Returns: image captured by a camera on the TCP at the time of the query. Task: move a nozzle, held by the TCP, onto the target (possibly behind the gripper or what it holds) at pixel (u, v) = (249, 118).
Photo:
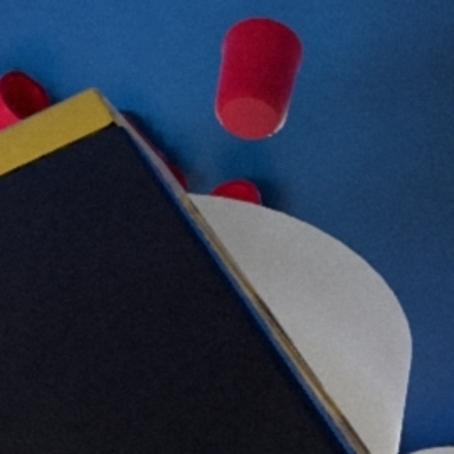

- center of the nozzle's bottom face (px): [219, 324]
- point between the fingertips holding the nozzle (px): [200, 339]
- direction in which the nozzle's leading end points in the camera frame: [0.19, -0.74, 0.65]
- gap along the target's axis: 29.1 mm
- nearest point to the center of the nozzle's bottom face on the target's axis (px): [202, 353]
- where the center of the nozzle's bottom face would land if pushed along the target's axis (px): [264, 88]

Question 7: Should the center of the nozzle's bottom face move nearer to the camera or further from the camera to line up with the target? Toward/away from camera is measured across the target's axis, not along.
further

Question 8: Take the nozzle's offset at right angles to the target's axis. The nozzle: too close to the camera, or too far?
Too close

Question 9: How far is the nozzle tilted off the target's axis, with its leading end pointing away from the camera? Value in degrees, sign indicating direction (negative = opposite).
-0.8

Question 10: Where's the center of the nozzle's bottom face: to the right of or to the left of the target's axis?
right

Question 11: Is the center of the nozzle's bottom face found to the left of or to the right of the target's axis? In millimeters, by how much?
0.9 mm right
